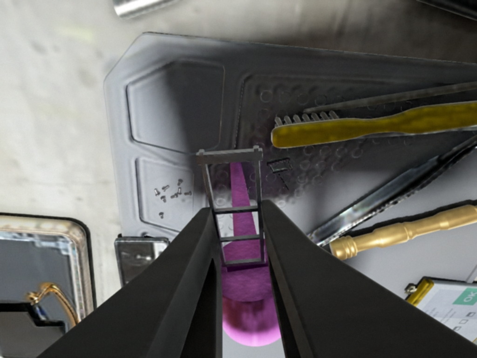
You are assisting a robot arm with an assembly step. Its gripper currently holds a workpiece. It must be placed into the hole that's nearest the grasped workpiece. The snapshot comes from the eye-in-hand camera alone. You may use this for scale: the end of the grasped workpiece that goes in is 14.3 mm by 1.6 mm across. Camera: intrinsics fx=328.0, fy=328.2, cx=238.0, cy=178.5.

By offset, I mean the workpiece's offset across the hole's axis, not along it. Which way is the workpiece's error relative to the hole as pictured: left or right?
Left
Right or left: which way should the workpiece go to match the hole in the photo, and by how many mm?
Right, 2 mm
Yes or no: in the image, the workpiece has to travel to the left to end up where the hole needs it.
No
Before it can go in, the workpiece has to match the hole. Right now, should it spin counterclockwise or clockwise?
counterclockwise
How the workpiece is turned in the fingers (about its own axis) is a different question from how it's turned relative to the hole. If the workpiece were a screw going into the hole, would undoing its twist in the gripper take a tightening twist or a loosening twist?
It would take a loosening twist of 5 degrees.
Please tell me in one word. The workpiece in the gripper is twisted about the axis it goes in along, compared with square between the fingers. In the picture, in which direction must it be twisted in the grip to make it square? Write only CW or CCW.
CCW
